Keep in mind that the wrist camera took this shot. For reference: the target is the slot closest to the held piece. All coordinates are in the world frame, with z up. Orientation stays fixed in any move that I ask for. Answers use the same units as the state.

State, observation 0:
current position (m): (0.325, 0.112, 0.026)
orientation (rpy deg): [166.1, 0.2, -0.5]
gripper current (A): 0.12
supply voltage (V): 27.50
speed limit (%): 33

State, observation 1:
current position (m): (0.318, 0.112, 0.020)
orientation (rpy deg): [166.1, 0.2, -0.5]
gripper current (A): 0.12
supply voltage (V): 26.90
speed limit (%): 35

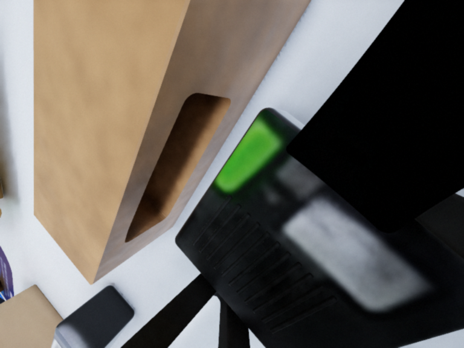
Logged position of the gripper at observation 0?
(0.325, 0.112, 0.026)
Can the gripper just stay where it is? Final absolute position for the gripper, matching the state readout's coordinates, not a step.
(0.318, 0.112, 0.020)
